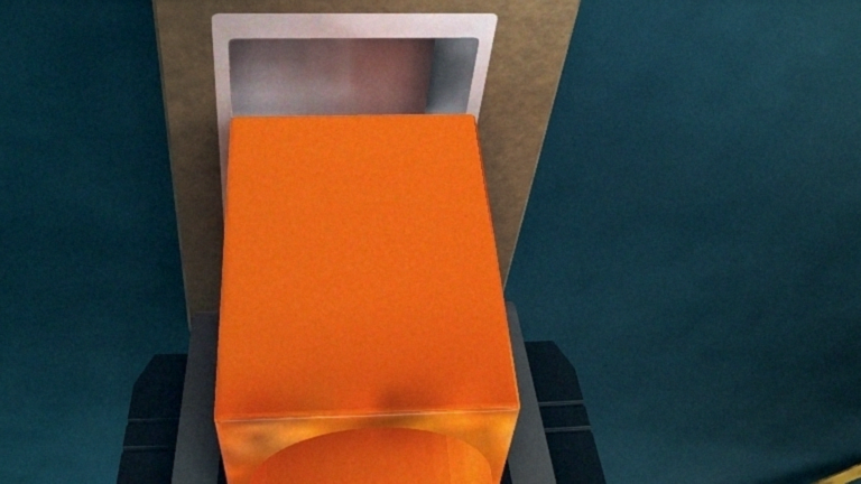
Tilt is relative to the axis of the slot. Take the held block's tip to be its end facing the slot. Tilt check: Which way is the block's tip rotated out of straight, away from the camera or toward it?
The tip is rotated 2° toward the camera.
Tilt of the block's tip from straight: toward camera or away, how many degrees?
Toward, 2°
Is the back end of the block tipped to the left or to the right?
left
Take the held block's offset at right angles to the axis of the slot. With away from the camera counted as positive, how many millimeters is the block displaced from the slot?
5 mm
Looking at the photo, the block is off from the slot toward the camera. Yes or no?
No
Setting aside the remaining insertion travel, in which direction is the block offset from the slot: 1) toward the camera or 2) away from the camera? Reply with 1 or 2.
2
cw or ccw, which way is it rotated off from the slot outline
ccw
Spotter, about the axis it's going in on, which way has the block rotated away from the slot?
Counterclockwise
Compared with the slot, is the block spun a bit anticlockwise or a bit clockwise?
anticlockwise
